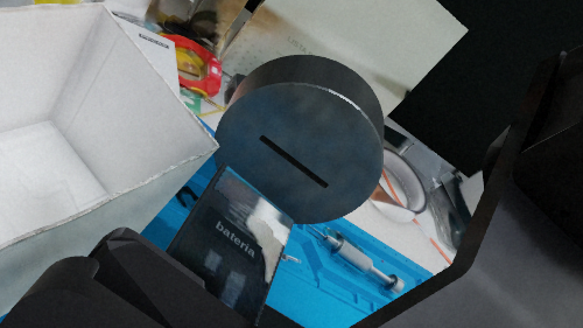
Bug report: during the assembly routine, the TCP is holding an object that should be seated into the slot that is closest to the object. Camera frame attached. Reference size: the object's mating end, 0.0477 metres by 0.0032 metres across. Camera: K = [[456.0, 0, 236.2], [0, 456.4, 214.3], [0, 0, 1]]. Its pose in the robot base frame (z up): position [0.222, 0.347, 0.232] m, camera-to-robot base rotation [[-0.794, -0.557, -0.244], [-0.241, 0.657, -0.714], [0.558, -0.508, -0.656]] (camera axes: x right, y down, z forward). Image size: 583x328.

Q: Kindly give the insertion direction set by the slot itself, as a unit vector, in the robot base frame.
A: [0.00, -1.00, 0.00]

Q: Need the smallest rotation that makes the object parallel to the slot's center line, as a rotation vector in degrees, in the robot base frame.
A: [0, 0, 5]

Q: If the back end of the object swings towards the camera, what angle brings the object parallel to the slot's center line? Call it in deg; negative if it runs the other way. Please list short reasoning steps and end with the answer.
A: If it were straight, the object would be seen about 41° from end-on
It's seen about 40° from end-on
Its back end leans 41 - 40 = 1° towards the camera, so its leading end points away from the camera
Answer: -1

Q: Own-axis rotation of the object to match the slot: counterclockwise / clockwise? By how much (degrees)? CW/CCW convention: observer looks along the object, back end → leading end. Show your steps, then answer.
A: Across its leading end, its midline runs from [223, 163] to [292, 221]
Matched to the slot, that would run from [223, 164] to [292, 220]
So it's rolled about 1° clockwise
Answer: 1 deg counterclockwise

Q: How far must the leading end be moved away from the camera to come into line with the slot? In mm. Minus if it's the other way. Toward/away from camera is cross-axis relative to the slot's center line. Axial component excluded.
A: +1.1

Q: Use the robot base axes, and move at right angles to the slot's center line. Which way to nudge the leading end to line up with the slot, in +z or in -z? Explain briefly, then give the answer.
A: Move right ≈ 13.7 mm, along [-0.90, 0.00, 0.43]
Move away from the camera ≈ 1.1 mm, along [-0.43, 0.00, -0.90]
z: 13.7 × 0.43 + 1.1 × -0.9 = 4.9 mm
Answer: +z

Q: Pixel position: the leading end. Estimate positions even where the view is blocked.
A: [258, 192]

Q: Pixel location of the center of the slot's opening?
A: [294, 162]

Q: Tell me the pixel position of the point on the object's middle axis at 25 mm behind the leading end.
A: [243, 223]

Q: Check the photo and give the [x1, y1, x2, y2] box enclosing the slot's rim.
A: [258, 134, 329, 188]

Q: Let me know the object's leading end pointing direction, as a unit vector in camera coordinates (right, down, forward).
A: [0.32, -0.61, 0.73]

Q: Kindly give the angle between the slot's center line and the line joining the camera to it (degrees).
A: 36

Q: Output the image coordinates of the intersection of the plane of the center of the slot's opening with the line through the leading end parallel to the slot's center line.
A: [271, 154]

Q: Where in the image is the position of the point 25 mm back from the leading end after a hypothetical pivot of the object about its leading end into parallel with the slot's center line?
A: [247, 226]
